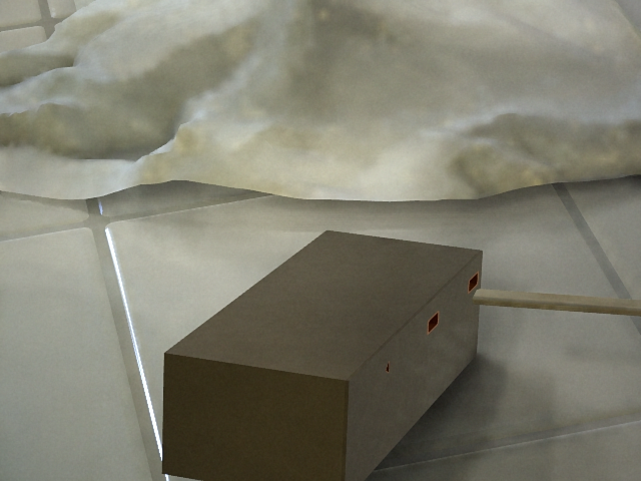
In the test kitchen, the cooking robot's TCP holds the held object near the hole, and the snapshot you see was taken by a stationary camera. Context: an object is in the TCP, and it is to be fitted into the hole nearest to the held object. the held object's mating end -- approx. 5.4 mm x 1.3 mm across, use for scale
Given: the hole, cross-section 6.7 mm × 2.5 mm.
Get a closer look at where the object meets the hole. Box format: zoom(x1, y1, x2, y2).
zoom(380, 180, 610, 410)
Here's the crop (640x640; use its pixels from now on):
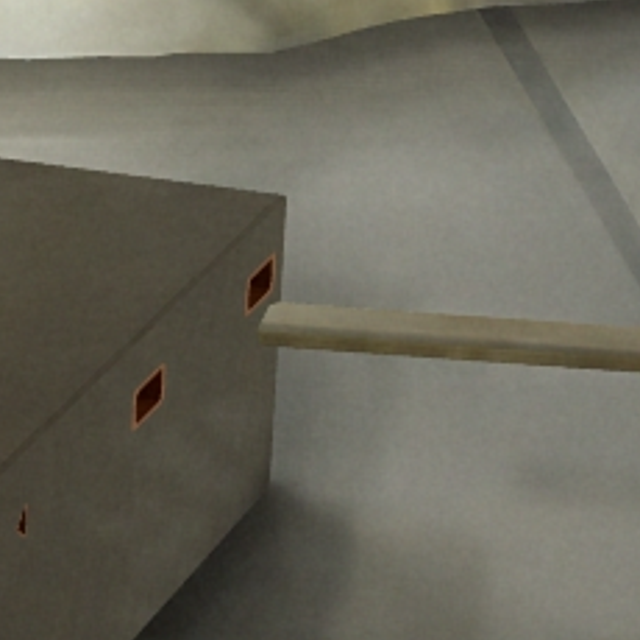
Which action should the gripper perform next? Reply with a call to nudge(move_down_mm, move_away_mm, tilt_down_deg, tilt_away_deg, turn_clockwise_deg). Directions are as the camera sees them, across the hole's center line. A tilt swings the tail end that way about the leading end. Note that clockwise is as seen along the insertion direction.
nudge(6.3, 7.3, 4, -2, 8)
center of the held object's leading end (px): (264, 323)
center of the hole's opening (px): (148, 396)
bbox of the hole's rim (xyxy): [134, 367, 162, 426]
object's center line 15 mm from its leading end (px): (473, 337)
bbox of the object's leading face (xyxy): [255, 300, 272, 347]
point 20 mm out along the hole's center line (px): (417, 434)
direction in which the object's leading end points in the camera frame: [-0.96, -0.06, 0.28]
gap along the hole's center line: 9.6 mm
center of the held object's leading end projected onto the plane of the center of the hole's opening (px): (135, 305)
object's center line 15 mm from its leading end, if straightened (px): (470, 352)
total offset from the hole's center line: 9.6 mm
